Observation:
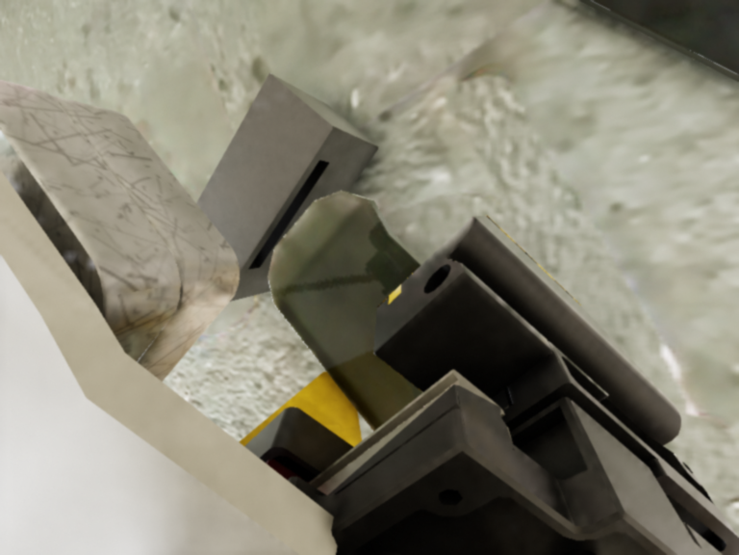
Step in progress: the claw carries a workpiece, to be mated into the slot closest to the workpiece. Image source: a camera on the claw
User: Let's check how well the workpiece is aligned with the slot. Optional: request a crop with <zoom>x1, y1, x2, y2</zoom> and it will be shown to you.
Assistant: <zoom>210, 80, 490, 360</zoom>
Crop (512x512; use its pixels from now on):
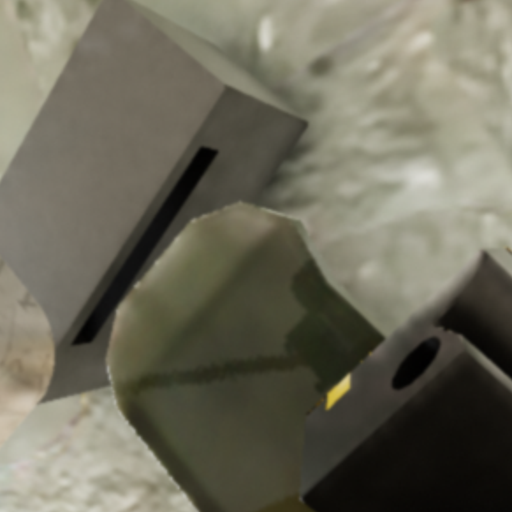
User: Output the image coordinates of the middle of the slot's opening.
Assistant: (142, 251)
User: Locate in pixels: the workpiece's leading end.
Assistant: (156, 266)
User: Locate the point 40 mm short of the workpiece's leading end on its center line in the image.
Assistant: (280, 408)
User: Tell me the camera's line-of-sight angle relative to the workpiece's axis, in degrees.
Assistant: 67 degrees
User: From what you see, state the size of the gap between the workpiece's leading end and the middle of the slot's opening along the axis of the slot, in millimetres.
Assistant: 7.1 mm
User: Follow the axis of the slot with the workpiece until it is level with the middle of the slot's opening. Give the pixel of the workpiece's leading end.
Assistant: (133, 244)
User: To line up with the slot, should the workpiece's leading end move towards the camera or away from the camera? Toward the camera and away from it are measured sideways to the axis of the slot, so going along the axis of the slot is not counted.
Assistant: away
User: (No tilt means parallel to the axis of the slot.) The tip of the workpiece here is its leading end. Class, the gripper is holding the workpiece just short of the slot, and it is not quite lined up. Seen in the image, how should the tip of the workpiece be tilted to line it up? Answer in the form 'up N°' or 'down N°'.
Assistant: down 5°
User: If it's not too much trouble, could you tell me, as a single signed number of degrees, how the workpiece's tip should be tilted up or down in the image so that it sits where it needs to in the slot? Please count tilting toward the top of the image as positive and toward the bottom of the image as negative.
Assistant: -5°
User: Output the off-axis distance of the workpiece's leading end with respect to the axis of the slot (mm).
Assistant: 5.3 mm
